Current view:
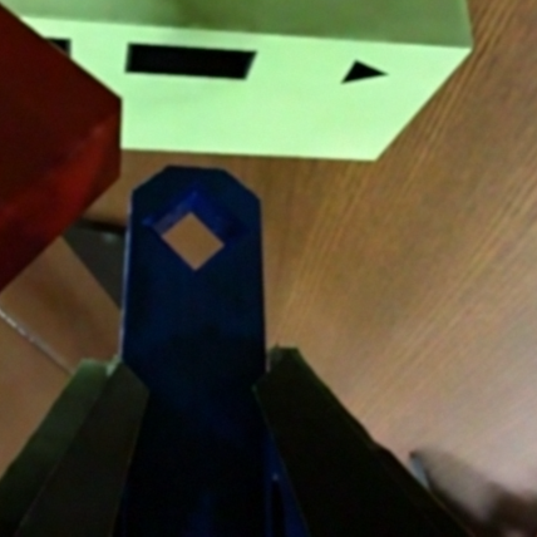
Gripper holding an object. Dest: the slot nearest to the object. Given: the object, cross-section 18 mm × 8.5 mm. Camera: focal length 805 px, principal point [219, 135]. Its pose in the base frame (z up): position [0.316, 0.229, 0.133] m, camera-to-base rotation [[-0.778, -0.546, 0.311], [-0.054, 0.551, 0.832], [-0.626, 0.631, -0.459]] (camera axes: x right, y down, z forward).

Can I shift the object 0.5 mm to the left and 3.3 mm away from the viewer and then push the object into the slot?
Not yet. Swing the object's tail end 9 degrees away from the viewer, pivoting on its leading end. Then make that move, and slide it straight in.
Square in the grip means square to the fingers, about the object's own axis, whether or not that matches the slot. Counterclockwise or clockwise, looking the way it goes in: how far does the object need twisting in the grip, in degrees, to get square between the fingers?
counterclockwise, 7 degrees
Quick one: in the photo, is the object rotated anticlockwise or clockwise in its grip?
It's rotated clockwise in its grip.
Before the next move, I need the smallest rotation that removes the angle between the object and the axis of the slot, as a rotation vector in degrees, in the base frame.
[-7, -1, -5]
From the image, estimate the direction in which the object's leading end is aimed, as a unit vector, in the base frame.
[0.63, -0.01, -0.78]
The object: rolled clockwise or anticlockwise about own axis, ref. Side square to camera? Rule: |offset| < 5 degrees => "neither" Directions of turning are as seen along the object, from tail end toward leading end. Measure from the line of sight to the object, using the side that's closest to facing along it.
Clockwise
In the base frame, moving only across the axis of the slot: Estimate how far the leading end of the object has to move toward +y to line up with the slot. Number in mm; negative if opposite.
+3.3
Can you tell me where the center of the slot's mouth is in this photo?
[189, 62]
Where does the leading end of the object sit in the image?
[193, 180]
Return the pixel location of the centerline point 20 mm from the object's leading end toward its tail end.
[191, 312]
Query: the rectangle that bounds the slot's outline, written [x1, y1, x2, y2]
[128, 43, 252, 79]
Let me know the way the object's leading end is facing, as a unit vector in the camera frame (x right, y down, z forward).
[0.00, -0.84, 0.54]
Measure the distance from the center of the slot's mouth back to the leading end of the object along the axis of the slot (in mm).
21.5 mm
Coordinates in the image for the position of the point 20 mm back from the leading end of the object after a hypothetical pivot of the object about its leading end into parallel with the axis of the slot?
[194, 318]
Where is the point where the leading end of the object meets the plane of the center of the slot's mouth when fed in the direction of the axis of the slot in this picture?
[192, 51]
